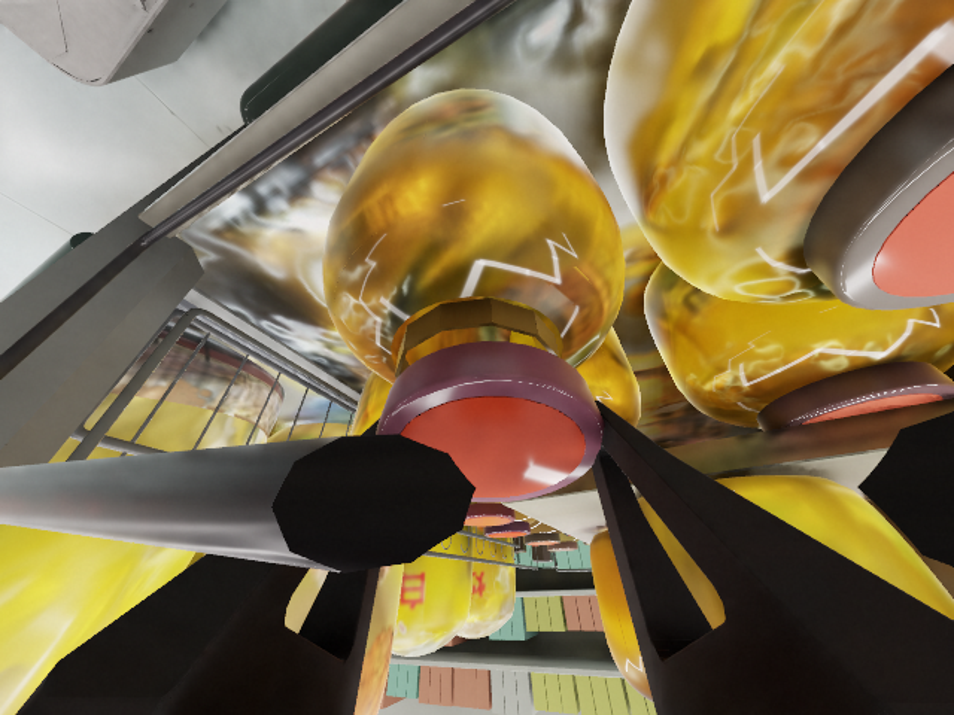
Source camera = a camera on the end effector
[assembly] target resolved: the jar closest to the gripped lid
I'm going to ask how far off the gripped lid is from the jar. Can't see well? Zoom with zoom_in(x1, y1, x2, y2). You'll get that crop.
zoom_in(280, 170, 650, 540)
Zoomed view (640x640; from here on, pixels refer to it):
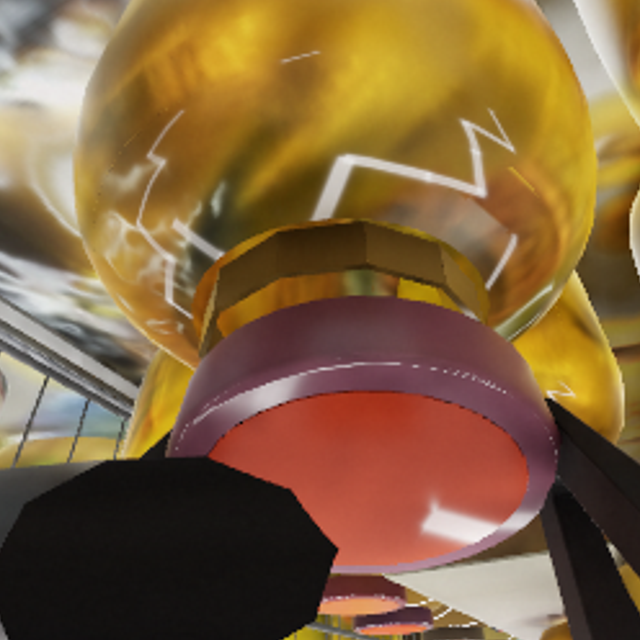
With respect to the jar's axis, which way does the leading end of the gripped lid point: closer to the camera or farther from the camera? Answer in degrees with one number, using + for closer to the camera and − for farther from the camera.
-11
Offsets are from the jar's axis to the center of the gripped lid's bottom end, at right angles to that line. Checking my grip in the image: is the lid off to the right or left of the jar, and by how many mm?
Right, 3.0 mm
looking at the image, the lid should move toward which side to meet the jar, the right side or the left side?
the left side
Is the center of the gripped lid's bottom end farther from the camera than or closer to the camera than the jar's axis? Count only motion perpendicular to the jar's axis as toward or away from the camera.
Farther
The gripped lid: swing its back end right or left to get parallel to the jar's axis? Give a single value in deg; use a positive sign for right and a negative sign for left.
1
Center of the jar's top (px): (344, 361)
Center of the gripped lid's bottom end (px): (361, 431)
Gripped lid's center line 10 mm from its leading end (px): (363, 473)
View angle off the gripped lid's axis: 53 deg
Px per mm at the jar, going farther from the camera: 2.5
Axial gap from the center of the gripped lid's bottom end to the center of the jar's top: 15.2 mm
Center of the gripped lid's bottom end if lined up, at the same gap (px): (346, 424)
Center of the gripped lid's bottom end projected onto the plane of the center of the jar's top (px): (358, 369)
